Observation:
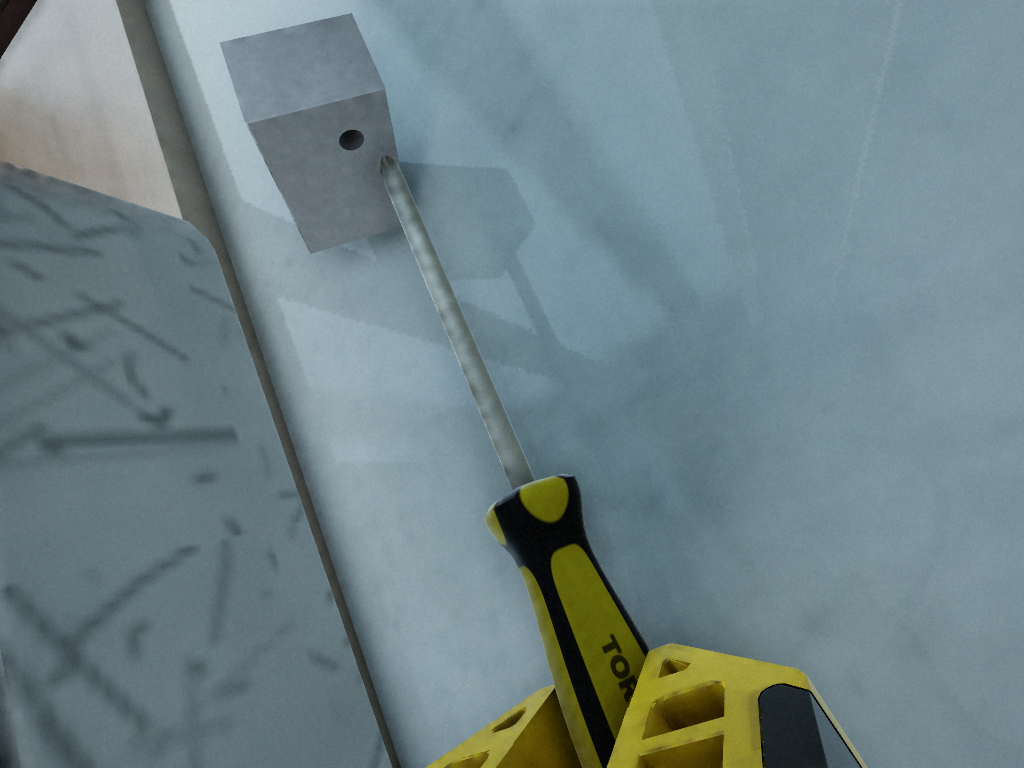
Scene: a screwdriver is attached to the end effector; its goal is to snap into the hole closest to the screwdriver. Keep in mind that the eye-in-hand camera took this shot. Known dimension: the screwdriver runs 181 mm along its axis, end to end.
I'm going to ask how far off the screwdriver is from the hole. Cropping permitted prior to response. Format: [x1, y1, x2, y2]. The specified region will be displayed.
[290, 130, 440, 280]
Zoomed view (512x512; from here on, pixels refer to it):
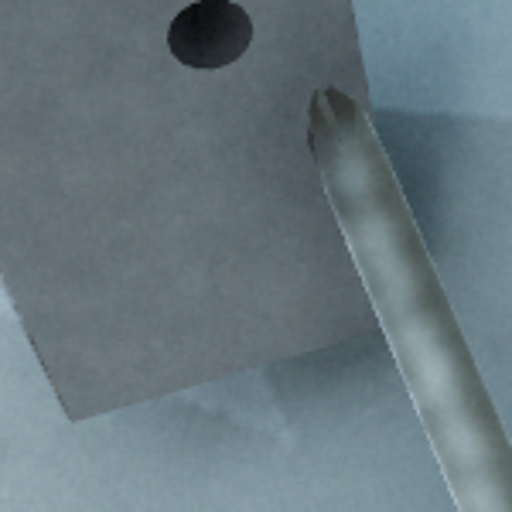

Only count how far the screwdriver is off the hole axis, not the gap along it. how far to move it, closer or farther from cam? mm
closer, 3.4 mm

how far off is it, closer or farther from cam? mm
farther, 3.4 mm

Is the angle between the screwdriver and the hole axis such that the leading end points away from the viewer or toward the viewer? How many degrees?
1° toward

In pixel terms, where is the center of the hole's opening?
(210, 34)

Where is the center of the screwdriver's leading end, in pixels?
(322, 93)

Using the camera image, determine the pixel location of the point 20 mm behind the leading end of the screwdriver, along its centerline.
(409, 301)

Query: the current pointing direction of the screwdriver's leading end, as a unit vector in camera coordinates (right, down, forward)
[-0.39, -0.87, 0.31]

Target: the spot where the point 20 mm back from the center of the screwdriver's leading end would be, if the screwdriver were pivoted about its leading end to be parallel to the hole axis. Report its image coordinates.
(408, 299)

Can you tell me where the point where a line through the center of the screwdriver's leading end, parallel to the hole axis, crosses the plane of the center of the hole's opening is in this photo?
(300, 41)
